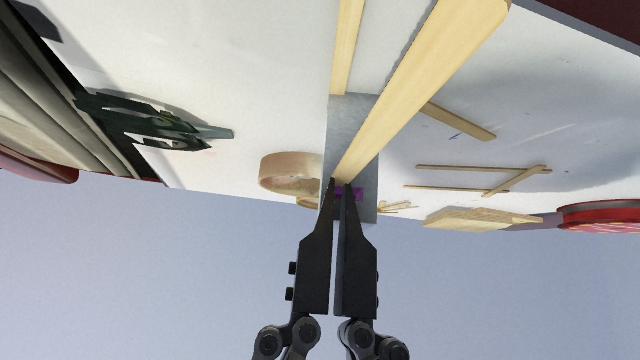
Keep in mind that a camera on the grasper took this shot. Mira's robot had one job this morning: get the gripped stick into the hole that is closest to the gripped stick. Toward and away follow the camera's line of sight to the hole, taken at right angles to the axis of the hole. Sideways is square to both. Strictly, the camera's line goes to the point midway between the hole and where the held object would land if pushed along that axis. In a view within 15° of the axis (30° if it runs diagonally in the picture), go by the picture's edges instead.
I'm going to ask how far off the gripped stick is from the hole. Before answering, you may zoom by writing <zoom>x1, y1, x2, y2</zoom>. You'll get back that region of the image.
<zoom>290, 150, 390, 250</zoom>
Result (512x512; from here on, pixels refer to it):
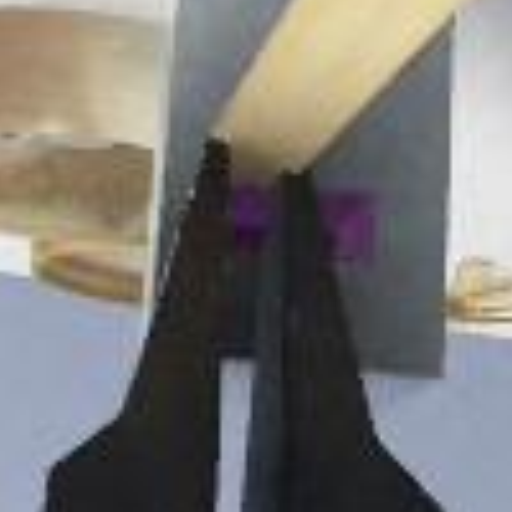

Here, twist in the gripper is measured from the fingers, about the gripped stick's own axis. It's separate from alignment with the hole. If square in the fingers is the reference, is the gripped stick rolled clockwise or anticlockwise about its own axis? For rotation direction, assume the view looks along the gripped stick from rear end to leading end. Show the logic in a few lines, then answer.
Across its leading end, its midline runs from [205, 148] to [279, 186]
Square in the fingers, that would run from [201, 162] to [282, 173]
So it's rolled about 21° clockwise
Answer: clockwise

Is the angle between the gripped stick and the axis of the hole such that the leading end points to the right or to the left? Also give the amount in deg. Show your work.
Leading end at [242, 167]
30 mm back along its center line: [305, 84]
If it were straight, that would be at [280, 68]
The difference has a component of 29.8 px to the right
At about 12.98 px/mm, that's 29.8 / 12.98 = 2.3 mm
Its rear end leans asin(2.3 / 30) = 4° that way, so its leading end points to the left
Answer: 4° left

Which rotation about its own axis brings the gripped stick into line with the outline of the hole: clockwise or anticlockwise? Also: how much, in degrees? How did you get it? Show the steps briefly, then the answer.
Across its leading end, its midline runs from [205, 148] to [279, 186]
Matched to the hole, that would run from [201, 163] to [282, 172]
So it's rolled about 22° clockwise
Answer: 22° anticlockwise

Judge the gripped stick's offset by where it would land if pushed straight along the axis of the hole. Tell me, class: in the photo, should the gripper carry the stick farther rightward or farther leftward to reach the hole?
It should carry it farther rightward.

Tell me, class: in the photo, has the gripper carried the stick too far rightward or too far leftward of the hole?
It has carried it too far leftward.

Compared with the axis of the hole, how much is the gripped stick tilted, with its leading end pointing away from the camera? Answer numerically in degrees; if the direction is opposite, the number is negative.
0
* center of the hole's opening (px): [296, 220]
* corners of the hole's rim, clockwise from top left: [232, 183], [363, 195], [361, 257], [227, 245]
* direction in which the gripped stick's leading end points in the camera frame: [-0.11, 0.22, 0.97]
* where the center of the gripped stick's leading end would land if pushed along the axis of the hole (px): [236, 181]
